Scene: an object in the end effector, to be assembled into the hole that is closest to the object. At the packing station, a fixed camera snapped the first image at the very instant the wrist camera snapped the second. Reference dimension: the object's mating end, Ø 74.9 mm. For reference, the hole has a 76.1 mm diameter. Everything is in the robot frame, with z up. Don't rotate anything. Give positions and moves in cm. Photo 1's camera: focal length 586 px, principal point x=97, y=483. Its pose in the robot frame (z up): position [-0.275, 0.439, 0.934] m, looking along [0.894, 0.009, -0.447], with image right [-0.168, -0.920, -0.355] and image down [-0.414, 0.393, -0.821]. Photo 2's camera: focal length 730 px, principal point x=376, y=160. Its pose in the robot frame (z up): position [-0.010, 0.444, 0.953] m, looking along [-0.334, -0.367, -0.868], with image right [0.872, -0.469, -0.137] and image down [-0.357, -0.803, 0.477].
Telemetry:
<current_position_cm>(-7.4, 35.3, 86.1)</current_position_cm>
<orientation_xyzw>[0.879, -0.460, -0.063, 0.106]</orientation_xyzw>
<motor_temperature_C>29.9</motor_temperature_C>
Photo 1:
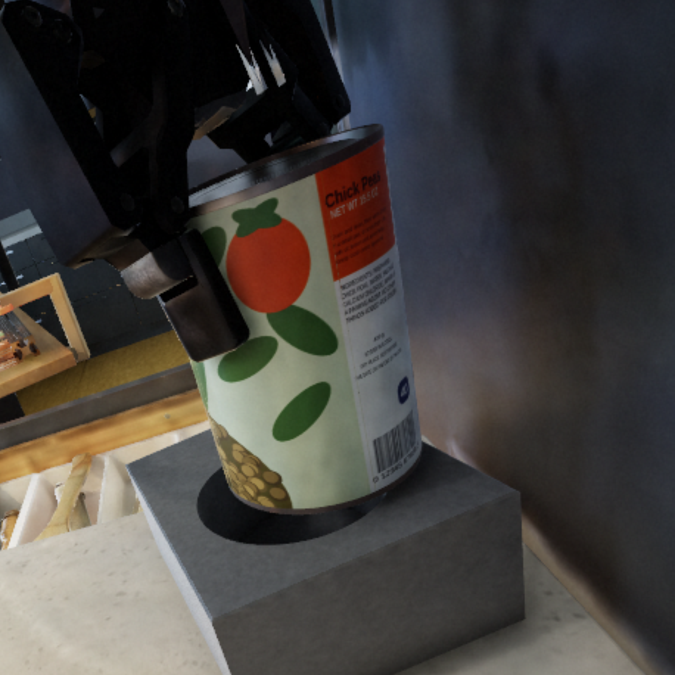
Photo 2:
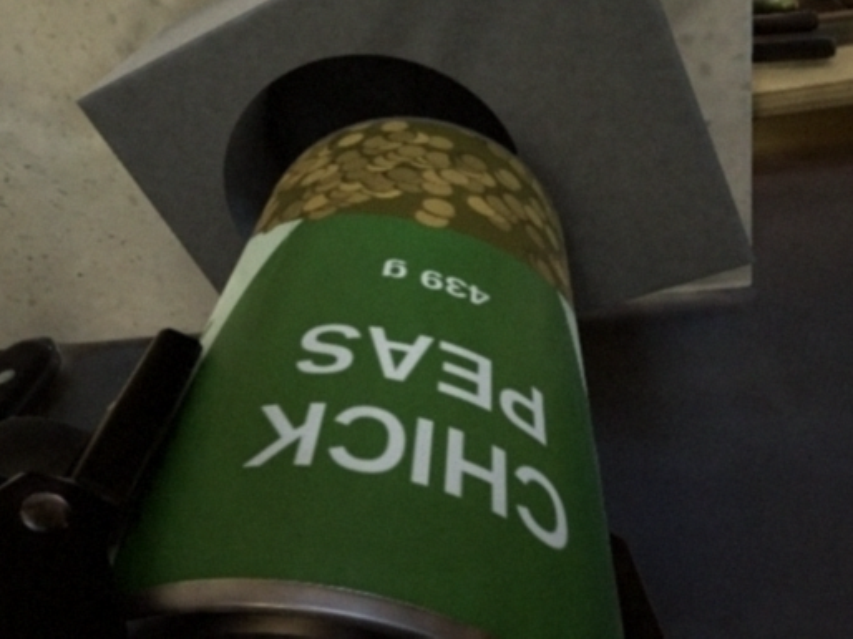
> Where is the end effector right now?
(-7.4, 35.3, 86.1)
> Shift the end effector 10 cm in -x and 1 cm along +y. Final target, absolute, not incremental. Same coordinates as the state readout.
(-17.4, 36.3, 86.1)
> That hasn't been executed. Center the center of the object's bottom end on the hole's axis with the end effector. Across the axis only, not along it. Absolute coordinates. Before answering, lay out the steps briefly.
Now at (-7.4, 35.3, 86.1)
Move by (-0.3, 1.6, 0.0)
x: -7.4 - 0.3 = -7.7
y: 35.3 + 1.6 = 36.9
z: 86.1 + 0.0 = 86.1
So: (-7.7, 36.9, 86.1)
